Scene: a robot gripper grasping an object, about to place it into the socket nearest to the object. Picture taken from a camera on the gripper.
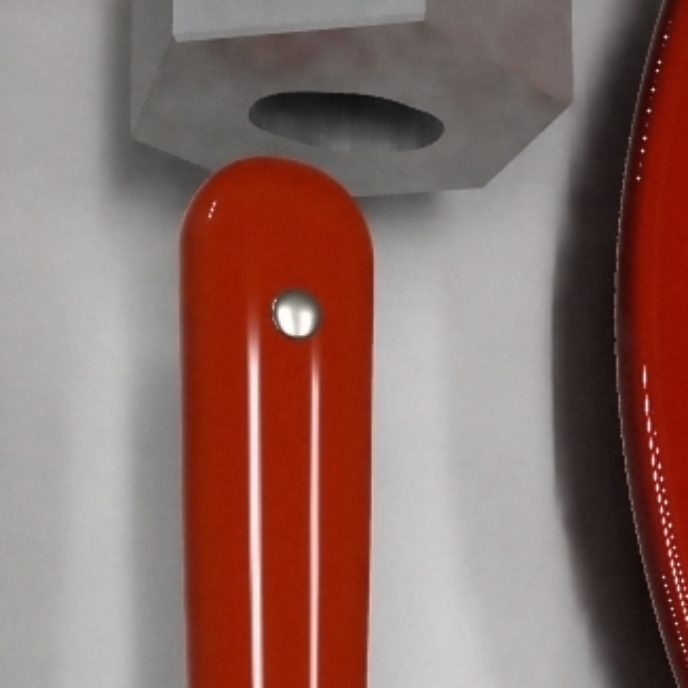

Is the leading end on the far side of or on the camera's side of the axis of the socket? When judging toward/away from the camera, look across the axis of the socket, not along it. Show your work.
Leading end at (277, 160), socket at (347, 123)
Gap along the axis ≈ 7.3 mm
Pushed straight in, it lands at (277, 88)
Its miss has a component of 33.3 px towards the camera
Scale that way ≈ 4.38 px/mm
Offset = 33.3 / 4.38 = 7.6 mm
So: Camera's side

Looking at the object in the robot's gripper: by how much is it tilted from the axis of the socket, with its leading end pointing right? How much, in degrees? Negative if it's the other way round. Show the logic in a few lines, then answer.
Leading end at (277, 160)
30 mm back along its center line: (277, 467)
If it were straight, that would be at (277, 468)
The difference has a component of 0.1 px left
At about 10.73 px/mm, that's 0.1 / 10.73 = 0.0 mm
Its rear end leans asin(0.0 / 30) = 0° that way
So: 0

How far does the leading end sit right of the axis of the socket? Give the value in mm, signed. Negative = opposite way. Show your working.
Leading end at (277, 160), socket at (347, 123)
Gap along the axis ≈ 7.3 mm
Pushed straight in, it lands at (277, 88)
Its miss has a component of 69.6 px left
Scale that way ≈ 10.13 px/mm
Offset = 69.6 / 10.13 = 6.9 mm
So: -6.9

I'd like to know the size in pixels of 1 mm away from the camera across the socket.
4.2

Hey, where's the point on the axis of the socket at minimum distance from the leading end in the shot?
(347, 192)
